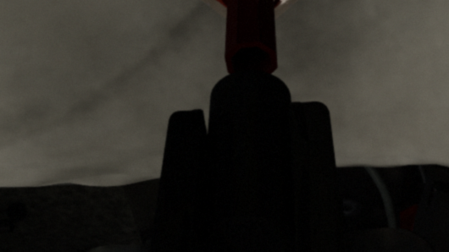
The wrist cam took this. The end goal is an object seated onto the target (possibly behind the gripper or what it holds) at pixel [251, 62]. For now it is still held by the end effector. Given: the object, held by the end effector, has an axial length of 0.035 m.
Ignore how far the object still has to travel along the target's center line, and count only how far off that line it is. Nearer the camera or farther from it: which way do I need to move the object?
Farther from it.

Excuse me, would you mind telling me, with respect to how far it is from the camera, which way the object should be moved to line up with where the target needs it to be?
Farther from the camera

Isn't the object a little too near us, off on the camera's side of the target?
Yes
